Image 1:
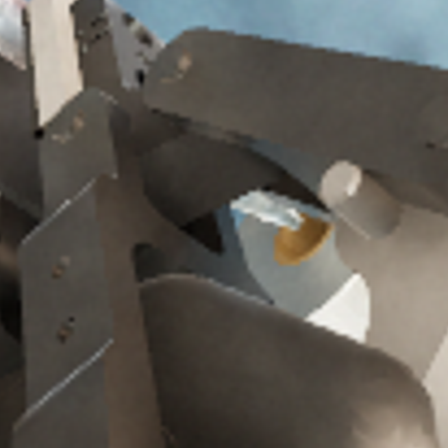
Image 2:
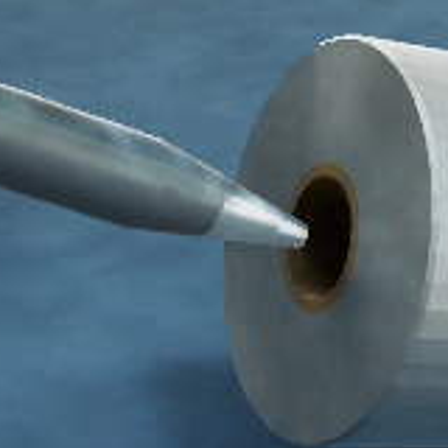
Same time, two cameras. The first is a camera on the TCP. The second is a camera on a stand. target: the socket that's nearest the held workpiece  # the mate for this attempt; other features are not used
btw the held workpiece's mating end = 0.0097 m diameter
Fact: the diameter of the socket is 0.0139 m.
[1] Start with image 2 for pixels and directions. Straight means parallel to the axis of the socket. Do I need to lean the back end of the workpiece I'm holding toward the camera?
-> No.
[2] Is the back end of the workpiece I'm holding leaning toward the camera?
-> Yes.
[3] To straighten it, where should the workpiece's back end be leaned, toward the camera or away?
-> It should be leaned away from the camera.
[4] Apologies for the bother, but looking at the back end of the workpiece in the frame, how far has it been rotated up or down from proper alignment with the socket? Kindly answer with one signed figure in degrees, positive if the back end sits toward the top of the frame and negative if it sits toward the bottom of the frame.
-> +11°
